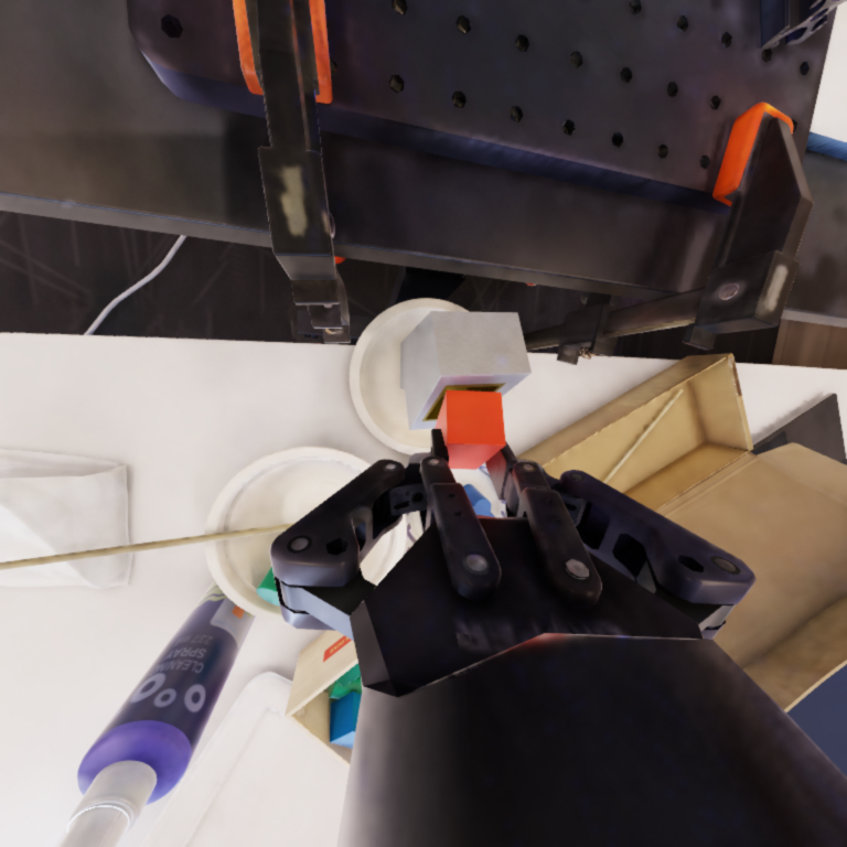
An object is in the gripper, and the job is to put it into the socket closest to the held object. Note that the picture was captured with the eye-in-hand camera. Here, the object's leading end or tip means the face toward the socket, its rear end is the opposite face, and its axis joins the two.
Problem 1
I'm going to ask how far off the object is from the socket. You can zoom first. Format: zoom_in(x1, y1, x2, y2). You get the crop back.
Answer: zoom_in(390, 380, 540, 530)
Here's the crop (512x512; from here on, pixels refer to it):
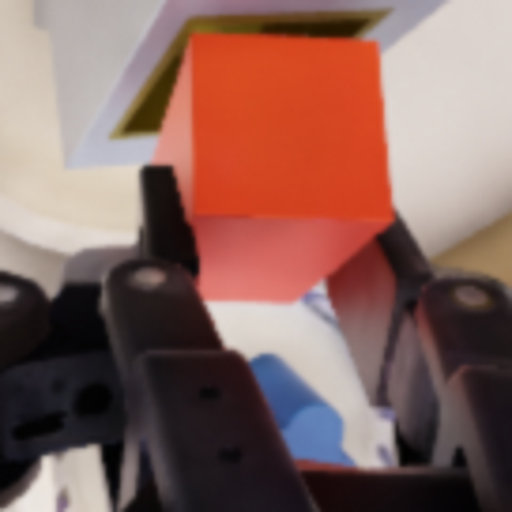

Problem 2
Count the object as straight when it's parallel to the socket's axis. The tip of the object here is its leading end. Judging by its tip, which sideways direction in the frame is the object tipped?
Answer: Right

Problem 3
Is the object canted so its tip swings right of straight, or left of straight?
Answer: Right

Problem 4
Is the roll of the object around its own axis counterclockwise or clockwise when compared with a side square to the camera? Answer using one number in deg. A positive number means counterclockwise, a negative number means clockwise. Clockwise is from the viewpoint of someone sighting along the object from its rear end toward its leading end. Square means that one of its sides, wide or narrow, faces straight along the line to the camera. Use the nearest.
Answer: -12

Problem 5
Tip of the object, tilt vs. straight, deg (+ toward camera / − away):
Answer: -7°

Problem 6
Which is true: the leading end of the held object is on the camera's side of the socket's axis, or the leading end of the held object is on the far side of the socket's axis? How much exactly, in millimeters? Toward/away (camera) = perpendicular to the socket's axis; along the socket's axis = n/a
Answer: Hard to tell from this view: probably between 11.0 mm to the camera's side and 0.0 mm. I'd look again from closer, or from another side.

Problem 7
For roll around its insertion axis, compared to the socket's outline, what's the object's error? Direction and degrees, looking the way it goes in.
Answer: Counterclockwise 7°

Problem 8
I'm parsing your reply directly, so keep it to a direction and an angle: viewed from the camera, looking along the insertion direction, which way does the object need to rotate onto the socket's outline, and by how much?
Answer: clockwise 7°
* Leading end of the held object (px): [247, 109]
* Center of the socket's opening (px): [228, 84]
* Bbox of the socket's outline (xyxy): [119, 18, 373, 134]
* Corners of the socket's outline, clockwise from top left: [194, 26], [373, 18], [252, 125], [119, 134]
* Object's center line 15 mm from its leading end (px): [250, 188]
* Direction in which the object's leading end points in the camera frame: [0.01, -0.94, 0.35]
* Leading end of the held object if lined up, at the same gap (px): [234, 123]
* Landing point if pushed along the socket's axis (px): [240, 68]
